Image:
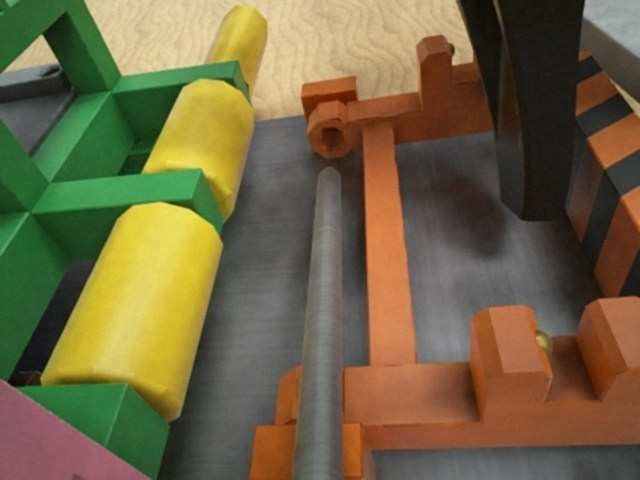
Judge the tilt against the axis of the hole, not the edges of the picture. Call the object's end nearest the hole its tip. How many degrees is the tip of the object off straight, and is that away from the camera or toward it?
15°, away from the camera
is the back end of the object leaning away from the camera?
no
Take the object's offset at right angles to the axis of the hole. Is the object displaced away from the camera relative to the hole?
Yes
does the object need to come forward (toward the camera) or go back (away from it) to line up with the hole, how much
forward, 3.6 mm
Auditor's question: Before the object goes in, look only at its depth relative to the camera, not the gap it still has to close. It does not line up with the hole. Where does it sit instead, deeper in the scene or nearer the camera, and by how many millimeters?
Deeper in the scene, 3.6 mm
